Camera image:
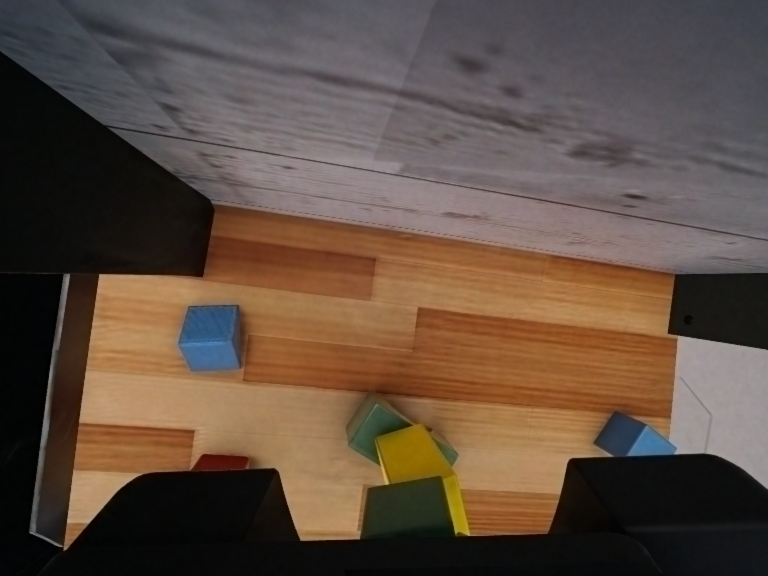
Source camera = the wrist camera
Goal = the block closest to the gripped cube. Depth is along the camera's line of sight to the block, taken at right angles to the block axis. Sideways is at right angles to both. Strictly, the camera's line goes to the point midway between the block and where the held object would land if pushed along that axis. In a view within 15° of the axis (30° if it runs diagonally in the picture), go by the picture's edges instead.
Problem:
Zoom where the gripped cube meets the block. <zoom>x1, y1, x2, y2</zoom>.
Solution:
<zoom>250, 336, 490, 576</zoom>
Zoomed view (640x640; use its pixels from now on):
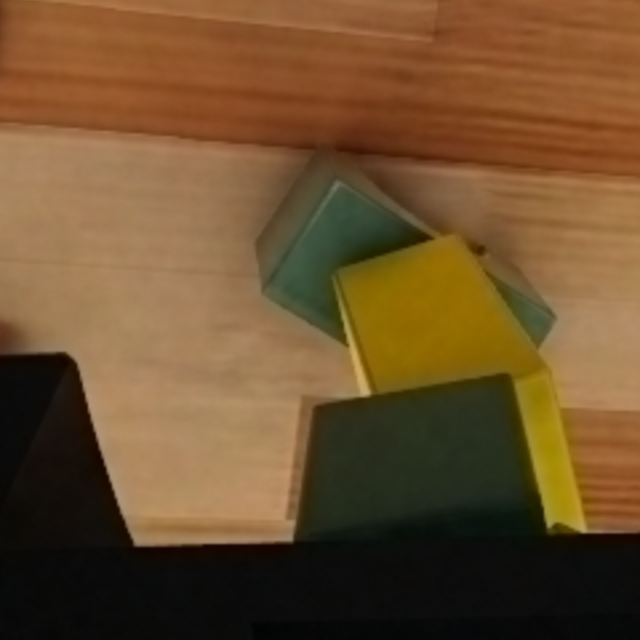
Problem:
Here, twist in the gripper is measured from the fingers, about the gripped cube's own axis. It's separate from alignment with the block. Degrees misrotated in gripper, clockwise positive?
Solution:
-8°
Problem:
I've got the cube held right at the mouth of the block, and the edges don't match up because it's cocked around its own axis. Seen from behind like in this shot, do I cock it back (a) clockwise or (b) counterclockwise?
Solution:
b
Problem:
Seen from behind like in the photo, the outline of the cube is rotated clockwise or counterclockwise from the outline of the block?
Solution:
clockwise
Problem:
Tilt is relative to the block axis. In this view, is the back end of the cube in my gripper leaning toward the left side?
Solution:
Yes
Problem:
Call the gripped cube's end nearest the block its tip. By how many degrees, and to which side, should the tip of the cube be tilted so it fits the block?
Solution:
10° to the left
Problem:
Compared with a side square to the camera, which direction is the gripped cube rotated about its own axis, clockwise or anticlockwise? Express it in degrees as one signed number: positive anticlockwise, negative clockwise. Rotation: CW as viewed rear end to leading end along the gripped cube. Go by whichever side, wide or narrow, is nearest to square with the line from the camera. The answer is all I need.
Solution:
7
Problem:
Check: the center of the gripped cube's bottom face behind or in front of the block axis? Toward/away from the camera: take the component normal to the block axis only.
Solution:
In front
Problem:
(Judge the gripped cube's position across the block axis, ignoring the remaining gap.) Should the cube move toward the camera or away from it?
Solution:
away
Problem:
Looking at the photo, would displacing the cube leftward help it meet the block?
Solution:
No
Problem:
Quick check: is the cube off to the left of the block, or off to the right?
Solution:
It's off to the left.
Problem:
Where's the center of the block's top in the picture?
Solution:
[487, 480]
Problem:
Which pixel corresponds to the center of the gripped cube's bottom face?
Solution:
[429, 483]
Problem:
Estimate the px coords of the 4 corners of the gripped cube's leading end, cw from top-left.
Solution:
[309, 402], [511, 367], [549, 566], [347, 599]
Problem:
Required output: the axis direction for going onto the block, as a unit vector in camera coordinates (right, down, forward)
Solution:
[-0.15, -0.02, 0.99]
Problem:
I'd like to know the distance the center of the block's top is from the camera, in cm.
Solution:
19.1 cm
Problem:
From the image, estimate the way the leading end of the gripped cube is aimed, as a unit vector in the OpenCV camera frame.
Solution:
[0.03, -0.02, 1.00]
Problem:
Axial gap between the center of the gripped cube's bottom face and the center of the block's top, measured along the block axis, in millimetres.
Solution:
14 mm
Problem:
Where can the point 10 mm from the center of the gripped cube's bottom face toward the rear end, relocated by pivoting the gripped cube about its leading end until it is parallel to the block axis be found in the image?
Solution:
[445, 529]
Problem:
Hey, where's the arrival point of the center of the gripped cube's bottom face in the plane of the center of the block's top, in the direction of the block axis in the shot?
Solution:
[408, 428]
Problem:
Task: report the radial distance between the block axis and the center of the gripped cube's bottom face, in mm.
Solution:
16
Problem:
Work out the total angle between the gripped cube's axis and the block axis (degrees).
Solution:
10
